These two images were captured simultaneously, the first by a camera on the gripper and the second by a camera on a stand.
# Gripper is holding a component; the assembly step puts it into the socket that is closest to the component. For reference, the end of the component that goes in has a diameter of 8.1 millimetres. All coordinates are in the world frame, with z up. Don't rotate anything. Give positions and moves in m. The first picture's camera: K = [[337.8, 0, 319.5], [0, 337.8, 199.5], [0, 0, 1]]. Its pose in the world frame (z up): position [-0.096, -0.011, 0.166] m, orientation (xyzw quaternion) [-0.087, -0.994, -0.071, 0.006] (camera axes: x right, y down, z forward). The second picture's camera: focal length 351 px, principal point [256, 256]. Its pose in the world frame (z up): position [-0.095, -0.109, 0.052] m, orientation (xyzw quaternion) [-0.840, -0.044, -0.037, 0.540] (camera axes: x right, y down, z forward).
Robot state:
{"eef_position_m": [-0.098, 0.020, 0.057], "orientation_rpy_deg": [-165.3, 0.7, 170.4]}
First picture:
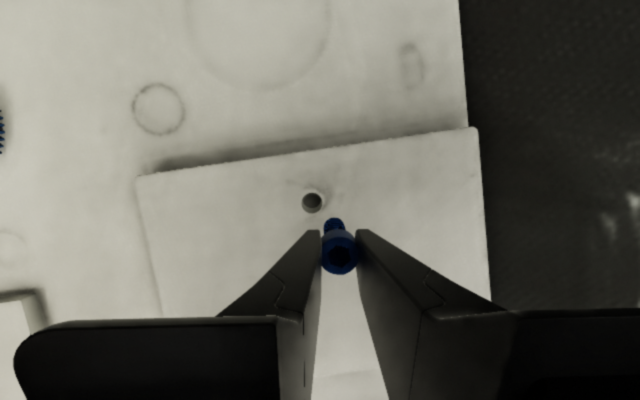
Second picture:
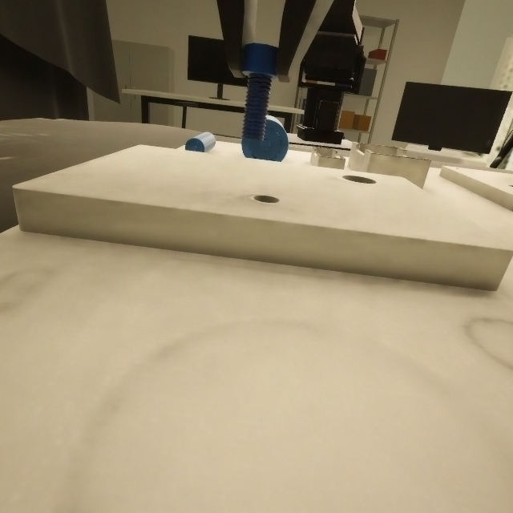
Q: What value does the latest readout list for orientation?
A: [-165.3, 0.7, 170.4]
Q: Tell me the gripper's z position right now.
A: 0.057
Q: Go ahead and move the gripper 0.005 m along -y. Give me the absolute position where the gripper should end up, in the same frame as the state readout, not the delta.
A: [-0.098, 0.015, 0.057]
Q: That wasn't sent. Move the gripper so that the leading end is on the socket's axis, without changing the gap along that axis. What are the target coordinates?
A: [-0.091, 0.012, 0.057]
